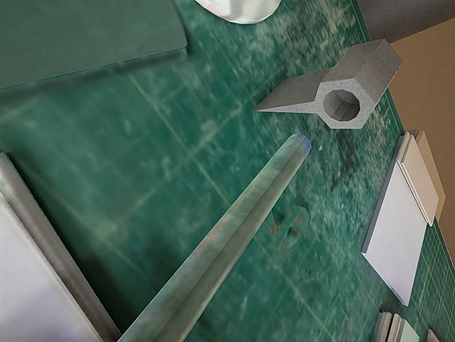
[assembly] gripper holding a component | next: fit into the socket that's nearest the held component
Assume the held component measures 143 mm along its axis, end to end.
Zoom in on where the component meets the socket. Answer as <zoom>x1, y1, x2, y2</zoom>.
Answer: <zoom>230, 30, 390, 190</zoom>
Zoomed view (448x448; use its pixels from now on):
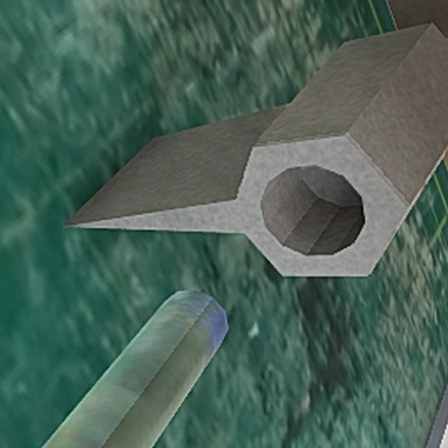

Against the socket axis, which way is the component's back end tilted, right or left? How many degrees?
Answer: 1° right

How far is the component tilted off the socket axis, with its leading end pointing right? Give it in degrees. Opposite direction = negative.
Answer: -1

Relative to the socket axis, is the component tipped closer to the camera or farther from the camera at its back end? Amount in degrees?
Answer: 13° closer

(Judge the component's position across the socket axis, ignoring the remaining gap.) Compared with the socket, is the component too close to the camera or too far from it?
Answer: Too far

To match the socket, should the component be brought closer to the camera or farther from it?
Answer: Closer

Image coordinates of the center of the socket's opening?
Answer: (310, 212)

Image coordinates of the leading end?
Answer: (197, 316)

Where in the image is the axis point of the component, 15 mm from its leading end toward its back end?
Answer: (155, 372)

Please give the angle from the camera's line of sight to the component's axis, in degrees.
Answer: 34

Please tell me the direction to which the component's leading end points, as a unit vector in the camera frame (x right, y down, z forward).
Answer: [0.54, -0.54, 0.65]

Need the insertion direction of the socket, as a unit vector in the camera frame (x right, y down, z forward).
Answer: [0.61, -0.65, 0.46]

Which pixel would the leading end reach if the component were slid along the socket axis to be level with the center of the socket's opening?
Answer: (273, 219)
